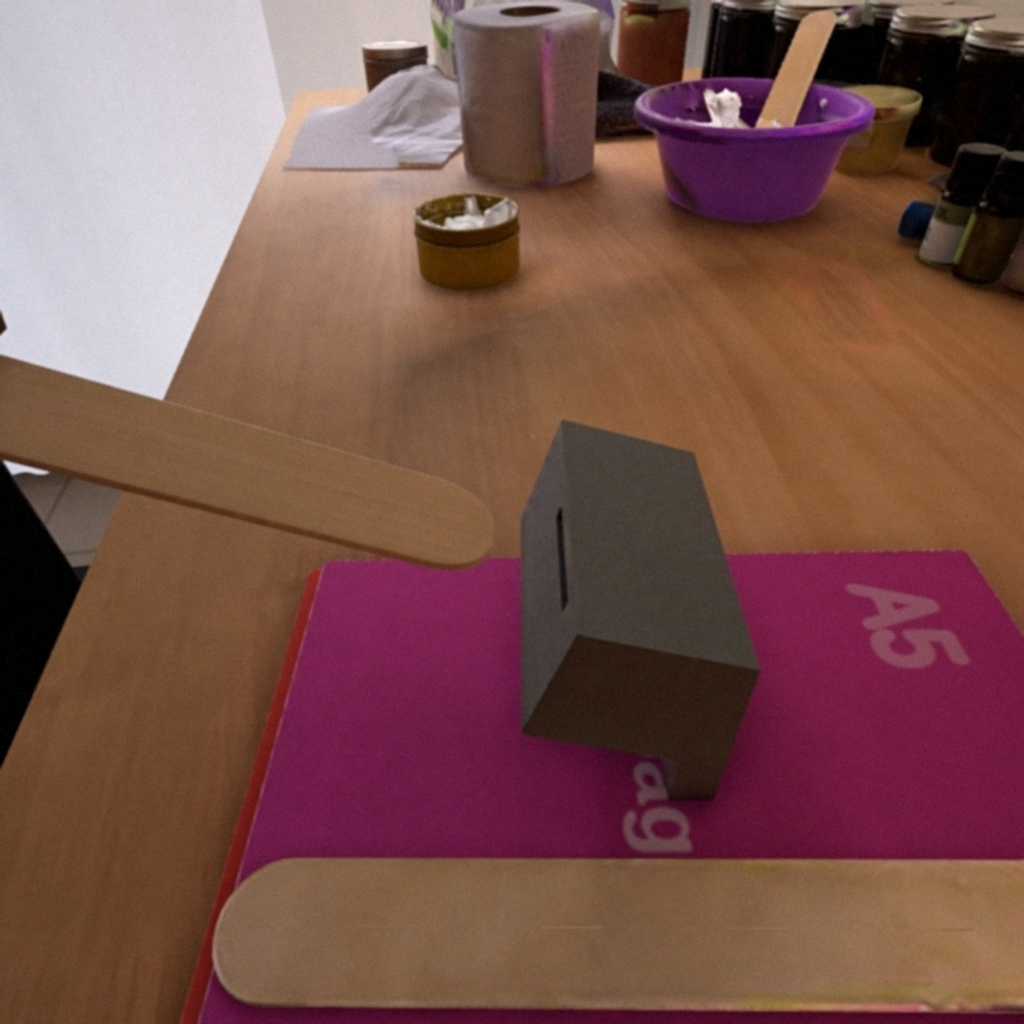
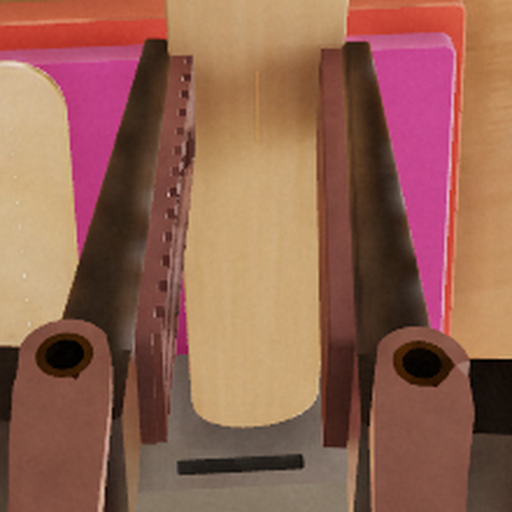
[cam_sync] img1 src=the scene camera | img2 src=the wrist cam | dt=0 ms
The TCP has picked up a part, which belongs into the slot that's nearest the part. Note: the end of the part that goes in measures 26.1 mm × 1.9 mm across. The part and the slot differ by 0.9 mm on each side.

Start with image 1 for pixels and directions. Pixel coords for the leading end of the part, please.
(494, 536)
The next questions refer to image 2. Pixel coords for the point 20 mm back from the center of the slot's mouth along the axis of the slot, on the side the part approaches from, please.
(240, 415)
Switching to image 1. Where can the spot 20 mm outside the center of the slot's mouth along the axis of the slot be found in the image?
(467, 535)
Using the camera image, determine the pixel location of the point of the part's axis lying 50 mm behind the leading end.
(247, 468)
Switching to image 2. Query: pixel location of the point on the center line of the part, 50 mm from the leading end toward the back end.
(257, 297)
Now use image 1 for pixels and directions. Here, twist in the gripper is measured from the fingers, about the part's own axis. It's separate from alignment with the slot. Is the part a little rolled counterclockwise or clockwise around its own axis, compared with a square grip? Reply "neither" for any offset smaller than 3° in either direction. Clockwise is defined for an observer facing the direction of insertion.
Counterclockwise
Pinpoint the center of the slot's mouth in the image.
(561, 556)
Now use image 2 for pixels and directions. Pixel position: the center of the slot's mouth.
(240, 464)
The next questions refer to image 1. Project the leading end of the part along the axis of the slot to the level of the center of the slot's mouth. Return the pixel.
(558, 550)
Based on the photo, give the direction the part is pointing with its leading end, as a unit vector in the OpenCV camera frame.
[0.93, 0.27, 0.24]
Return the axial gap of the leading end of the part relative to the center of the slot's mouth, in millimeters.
13.9 mm
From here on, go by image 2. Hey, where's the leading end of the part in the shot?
(254, 423)
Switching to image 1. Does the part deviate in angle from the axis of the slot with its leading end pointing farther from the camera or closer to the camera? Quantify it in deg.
Farther, 3°
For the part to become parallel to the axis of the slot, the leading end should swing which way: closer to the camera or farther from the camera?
Closer
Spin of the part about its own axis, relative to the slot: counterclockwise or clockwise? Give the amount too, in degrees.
Counterclockwise, 2°
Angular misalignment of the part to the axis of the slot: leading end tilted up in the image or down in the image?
Down
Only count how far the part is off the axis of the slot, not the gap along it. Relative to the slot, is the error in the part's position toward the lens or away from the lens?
Away from the lens
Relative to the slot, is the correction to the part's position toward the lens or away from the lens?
Toward the lens
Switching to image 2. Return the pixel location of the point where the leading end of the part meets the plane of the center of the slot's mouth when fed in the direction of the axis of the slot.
(254, 457)
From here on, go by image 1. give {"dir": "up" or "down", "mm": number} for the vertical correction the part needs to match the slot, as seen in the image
{"dir": "down", "mm": 1.0}
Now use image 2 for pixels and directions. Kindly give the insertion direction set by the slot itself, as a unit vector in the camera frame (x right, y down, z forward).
[0.01, 0.75, 0.67]
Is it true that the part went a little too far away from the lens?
Yes
